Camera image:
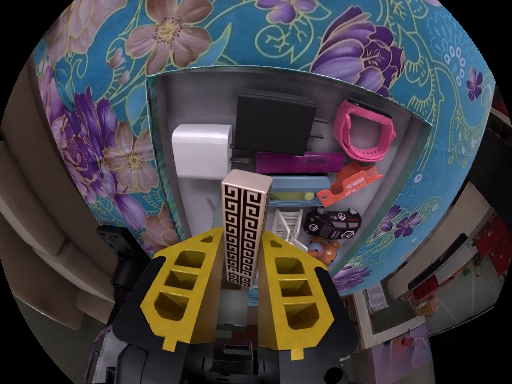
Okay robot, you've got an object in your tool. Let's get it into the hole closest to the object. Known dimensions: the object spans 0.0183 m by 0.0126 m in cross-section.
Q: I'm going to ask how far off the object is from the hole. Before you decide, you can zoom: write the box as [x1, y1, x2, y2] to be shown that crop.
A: [170, 220, 290, 340]
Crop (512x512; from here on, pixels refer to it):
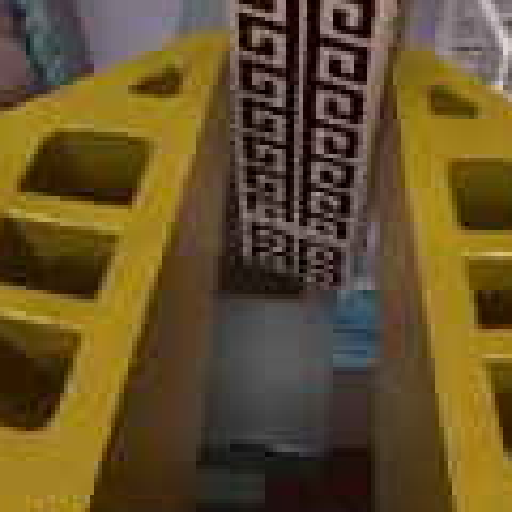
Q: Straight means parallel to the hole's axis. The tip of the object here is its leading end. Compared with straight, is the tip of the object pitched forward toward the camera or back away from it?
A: The tip is pitched forward toward the camera.
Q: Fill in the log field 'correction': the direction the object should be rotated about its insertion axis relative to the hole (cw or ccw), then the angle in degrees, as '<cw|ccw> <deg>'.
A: ccw 15
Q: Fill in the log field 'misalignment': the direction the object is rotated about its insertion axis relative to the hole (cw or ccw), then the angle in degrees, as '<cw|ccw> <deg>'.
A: cw 15
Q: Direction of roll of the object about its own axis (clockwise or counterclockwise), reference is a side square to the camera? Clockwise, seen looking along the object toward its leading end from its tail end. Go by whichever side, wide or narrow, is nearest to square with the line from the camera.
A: clockwise
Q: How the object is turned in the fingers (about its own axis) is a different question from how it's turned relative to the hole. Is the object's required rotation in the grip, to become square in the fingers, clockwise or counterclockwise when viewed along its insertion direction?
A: Counterclockwise
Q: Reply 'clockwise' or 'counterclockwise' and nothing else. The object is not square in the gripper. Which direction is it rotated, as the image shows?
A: clockwise
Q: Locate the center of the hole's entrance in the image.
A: (242, 252)
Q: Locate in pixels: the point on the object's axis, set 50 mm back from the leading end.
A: (317, 47)
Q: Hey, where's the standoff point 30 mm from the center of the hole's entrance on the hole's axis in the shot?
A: (232, 169)
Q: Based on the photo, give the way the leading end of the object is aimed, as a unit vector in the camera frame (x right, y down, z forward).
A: [-0.08, 0.82, 0.57]
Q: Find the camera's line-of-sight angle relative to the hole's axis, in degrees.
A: 22°
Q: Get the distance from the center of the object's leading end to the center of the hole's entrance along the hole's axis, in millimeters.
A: 1.6 mm
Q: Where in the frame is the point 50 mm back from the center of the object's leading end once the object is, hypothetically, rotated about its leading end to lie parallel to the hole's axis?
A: (316, 77)
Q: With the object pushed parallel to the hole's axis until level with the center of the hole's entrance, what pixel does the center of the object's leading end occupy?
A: (306, 251)
